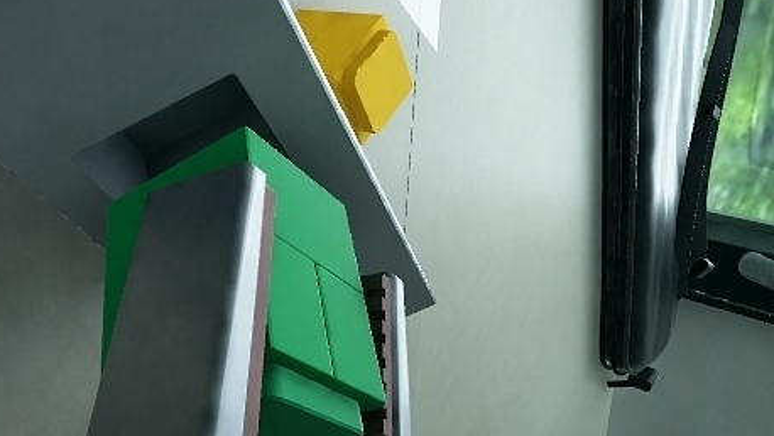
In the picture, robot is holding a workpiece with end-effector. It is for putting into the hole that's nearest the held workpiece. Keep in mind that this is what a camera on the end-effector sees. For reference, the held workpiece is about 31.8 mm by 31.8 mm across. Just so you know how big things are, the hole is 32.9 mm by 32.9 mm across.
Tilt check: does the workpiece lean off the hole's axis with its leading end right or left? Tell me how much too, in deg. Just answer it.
Right, 9°
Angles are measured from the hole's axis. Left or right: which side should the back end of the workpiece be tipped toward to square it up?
Right
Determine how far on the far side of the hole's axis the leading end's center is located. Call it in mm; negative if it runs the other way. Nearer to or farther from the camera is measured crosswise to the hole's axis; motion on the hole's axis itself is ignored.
4.2
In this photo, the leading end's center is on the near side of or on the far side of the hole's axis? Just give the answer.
Far side
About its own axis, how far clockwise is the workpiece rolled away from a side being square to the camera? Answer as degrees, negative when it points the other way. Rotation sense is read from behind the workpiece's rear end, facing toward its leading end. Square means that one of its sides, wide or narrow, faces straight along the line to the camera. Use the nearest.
-35
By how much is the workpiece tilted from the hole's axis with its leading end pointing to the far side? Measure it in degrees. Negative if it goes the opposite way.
-3
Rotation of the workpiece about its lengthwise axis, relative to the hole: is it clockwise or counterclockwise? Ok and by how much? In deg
Counterclockwise, 14°
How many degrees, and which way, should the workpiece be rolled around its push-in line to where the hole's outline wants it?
14° clockwise.
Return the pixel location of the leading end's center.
[229, 205]
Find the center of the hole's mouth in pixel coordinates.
[193, 167]
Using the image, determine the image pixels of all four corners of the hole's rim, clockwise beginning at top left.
[67, 157], [234, 72], [301, 176], [160, 244]
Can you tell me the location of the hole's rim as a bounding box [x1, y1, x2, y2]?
[67, 72, 301, 244]
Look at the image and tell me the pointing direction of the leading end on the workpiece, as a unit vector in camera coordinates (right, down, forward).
[-0.09, -0.78, 0.62]
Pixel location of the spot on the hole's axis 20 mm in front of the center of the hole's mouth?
[214, 252]
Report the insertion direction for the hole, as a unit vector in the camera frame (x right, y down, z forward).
[-0.23, -0.72, 0.66]
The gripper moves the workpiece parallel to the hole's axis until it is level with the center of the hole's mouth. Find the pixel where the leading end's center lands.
[220, 175]
